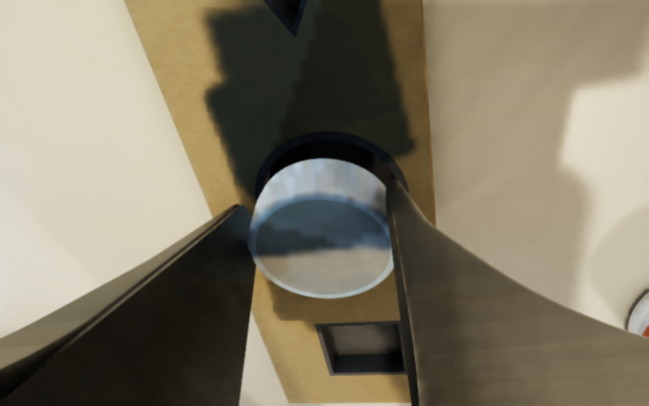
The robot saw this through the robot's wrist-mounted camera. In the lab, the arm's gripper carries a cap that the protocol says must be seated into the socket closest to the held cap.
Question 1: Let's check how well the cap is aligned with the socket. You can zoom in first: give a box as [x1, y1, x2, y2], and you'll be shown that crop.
[200, 60, 490, 350]
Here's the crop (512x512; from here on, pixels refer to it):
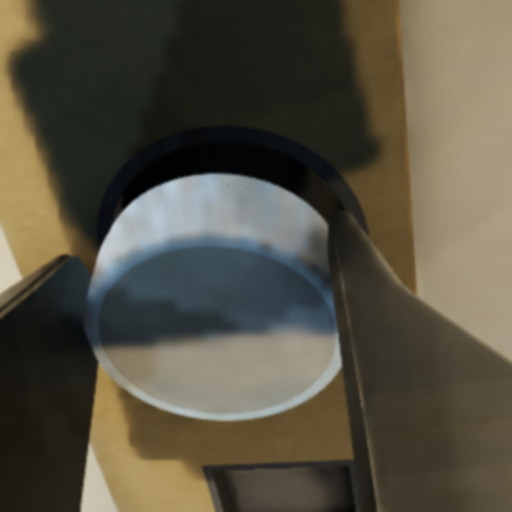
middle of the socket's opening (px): x=230, y=248
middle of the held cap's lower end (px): x=222, y=272
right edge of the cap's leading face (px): x=340, y=288
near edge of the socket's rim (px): x=248, y=142
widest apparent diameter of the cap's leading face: 239 px
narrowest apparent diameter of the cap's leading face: 179 px
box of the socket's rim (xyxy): [112, 141, 353, 338]
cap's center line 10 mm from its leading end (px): x=218, y=316
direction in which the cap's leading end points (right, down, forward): [0.07, -0.64, 0.76]
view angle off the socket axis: 36.0°
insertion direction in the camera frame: [0.10, -0.58, 0.80]
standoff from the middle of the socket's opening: 10.5 mm
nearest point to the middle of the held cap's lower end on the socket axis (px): x=224, y=286
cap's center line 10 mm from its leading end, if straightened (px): x=215, y=313
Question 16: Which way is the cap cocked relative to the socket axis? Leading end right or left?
left
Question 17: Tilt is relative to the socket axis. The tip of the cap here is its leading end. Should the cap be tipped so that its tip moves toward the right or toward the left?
Its tip should move toward the right.
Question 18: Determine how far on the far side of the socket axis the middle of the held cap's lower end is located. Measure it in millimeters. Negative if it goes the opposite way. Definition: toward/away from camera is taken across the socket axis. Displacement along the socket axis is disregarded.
-2.6
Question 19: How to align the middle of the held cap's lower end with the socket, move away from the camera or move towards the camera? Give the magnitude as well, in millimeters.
2.6 mm away
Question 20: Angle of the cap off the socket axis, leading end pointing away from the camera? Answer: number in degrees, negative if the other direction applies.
-3.8
